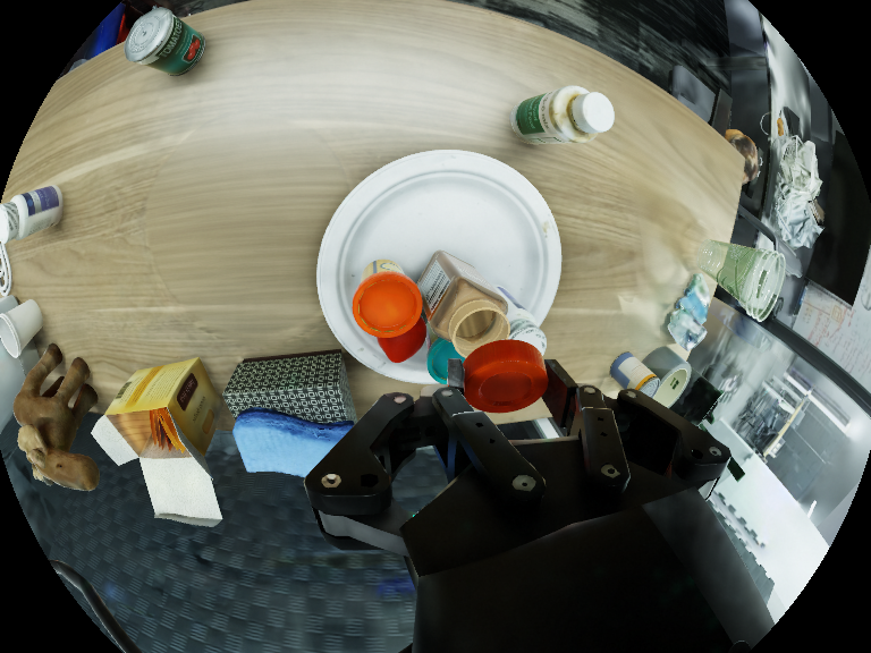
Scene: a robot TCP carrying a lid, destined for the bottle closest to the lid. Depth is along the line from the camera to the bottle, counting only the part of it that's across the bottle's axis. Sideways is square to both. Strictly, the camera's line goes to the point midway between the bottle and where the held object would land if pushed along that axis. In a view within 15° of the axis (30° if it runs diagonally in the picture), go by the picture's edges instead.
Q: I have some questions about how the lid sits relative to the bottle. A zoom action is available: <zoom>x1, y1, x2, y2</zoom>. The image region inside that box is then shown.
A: <zoom>430, 260, 590, 420</zoom>
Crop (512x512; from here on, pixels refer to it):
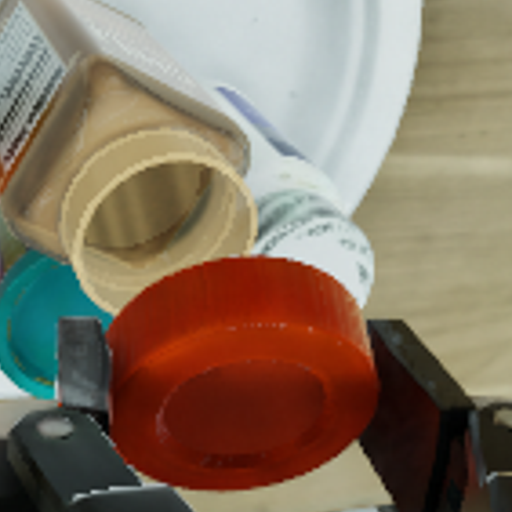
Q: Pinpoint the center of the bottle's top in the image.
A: (168, 241)
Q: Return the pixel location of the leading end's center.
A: (234, 350)
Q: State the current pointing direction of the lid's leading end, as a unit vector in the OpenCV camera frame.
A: [0.01, -0.65, 0.76]
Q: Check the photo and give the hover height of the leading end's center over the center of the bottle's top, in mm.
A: 32.8
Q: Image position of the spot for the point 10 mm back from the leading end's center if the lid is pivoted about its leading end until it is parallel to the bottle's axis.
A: (257, 387)
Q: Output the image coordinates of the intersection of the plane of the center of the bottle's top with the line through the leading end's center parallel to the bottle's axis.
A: (170, 250)
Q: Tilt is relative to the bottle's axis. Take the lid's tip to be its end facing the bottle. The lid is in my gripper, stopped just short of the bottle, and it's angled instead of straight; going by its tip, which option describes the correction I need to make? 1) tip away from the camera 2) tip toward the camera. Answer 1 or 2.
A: 1
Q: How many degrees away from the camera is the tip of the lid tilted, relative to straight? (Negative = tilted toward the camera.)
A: -4°
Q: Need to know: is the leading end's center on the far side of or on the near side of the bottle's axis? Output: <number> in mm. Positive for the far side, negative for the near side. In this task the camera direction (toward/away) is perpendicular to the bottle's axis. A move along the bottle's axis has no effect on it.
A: 2.2
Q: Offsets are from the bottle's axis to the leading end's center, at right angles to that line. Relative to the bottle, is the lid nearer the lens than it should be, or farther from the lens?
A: Farther
